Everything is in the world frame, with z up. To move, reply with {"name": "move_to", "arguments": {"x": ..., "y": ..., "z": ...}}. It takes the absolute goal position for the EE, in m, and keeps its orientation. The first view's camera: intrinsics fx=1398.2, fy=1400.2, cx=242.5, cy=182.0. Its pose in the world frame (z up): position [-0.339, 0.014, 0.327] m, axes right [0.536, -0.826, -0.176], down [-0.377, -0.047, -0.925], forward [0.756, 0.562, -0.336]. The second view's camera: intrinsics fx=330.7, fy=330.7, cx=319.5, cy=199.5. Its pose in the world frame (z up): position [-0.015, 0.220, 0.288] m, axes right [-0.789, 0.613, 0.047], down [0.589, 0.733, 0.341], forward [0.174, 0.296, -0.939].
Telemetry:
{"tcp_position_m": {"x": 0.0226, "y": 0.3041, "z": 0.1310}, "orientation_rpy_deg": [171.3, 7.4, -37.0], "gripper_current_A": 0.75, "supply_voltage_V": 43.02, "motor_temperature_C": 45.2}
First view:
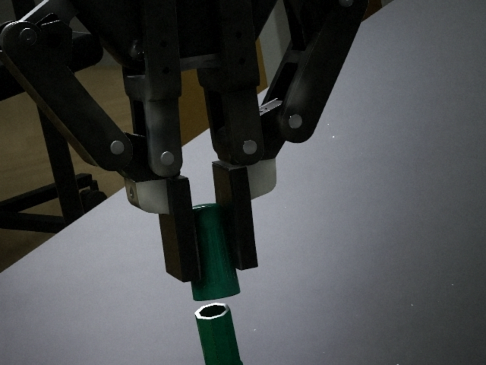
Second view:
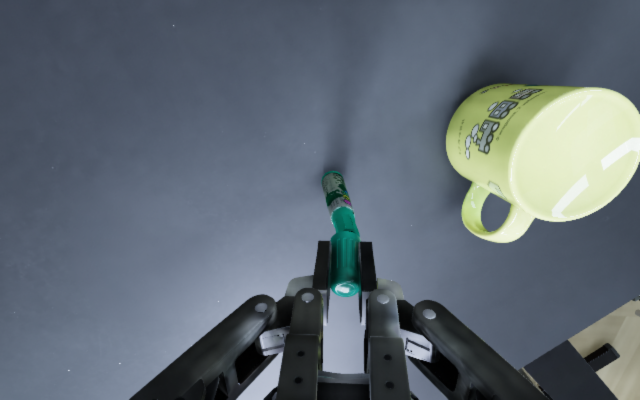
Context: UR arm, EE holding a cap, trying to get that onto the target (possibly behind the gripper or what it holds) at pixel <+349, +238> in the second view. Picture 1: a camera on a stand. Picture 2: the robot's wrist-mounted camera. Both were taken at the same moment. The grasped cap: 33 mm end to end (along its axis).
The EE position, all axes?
{"x": 0.0226, "y": 0.3041, "z": 0.1310}

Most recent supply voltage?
43.02 V
